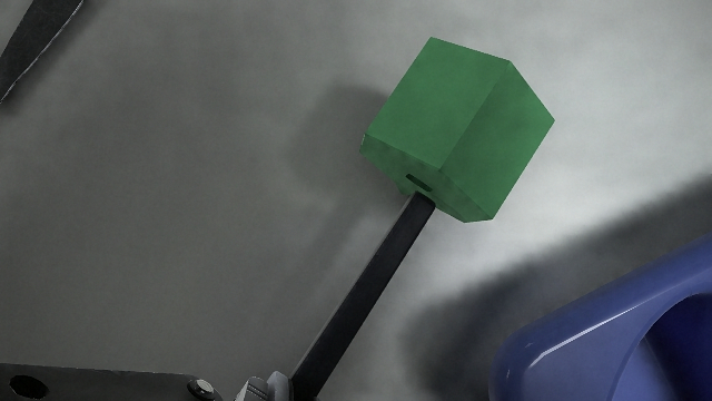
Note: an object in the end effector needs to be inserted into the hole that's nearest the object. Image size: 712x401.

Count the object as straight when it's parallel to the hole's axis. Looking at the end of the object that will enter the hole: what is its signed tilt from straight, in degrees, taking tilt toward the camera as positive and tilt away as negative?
2°
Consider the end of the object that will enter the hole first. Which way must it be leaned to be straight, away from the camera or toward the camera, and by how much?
Away from the camera, 2°
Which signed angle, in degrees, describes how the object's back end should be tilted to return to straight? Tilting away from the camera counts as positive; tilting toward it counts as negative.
-2°
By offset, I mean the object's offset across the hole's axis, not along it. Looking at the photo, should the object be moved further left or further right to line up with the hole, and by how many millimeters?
Further left, 4.6 mm
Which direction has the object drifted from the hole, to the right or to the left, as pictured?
It has drifted to the right.
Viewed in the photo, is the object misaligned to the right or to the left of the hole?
Right
